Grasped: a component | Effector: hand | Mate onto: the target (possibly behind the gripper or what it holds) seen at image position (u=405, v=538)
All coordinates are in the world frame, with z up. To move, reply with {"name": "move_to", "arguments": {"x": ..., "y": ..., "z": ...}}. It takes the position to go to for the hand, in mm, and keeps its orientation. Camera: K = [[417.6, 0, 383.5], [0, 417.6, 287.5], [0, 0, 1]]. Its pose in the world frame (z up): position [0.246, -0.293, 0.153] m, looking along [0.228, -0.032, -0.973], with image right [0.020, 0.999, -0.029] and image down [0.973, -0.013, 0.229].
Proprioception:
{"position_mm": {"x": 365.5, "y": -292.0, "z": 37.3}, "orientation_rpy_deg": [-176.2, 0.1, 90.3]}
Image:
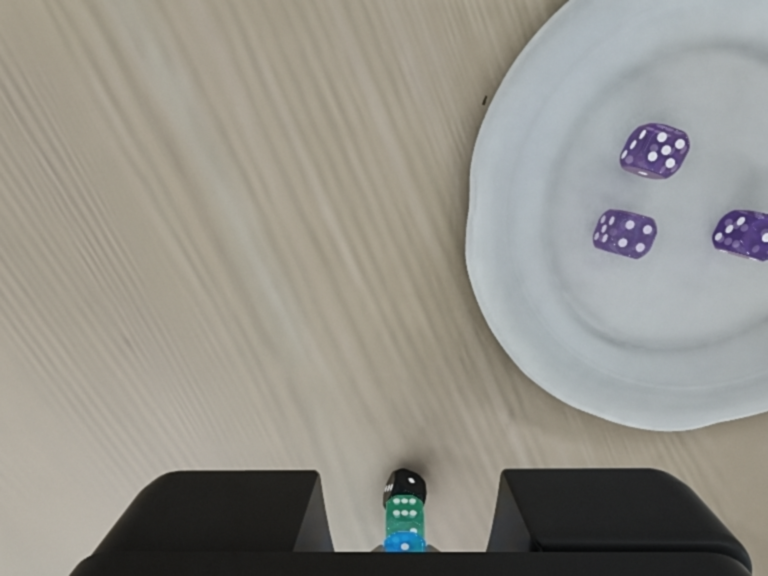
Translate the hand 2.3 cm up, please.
{"name": "move_to", "arguments": {"x": 365.5, "y": -292.0, "z": 60.3}}
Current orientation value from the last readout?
[-176.2, 0.1, 90.3]
